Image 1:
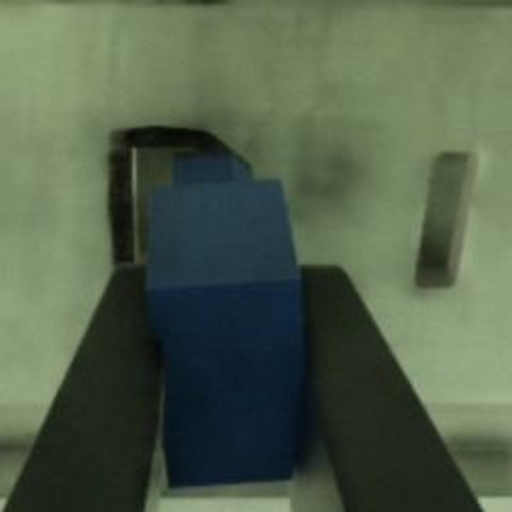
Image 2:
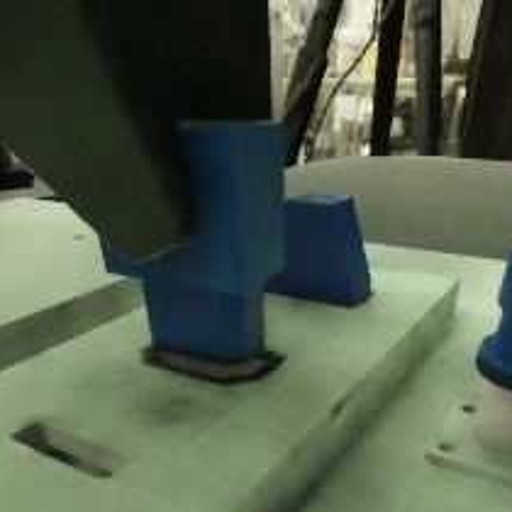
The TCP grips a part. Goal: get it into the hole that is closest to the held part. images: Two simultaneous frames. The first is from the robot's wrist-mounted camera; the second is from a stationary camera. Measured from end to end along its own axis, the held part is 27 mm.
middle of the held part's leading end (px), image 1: (216, 221)
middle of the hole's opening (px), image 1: (179, 224)
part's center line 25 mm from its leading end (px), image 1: (229, 377)
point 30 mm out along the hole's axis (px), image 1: (179, 412)
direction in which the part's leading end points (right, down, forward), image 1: [-0.03, -0.55, 0.84]
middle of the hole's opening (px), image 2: (207, 357)
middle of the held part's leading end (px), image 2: (204, 347)
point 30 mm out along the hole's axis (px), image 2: (184, 125)
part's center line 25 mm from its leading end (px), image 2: (181, 142)
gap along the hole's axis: 4 mm
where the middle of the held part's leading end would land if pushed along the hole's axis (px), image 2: (206, 370)
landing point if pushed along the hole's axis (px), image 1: (215, 203)

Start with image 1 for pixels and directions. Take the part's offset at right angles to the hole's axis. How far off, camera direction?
3 mm too close to the camera.

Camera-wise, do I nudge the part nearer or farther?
farther

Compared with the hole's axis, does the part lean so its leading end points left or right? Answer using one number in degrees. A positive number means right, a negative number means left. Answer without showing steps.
-1

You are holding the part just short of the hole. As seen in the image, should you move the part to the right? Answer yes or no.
No

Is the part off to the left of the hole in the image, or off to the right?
It's off to the right.

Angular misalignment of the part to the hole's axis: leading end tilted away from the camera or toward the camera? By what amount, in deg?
0°
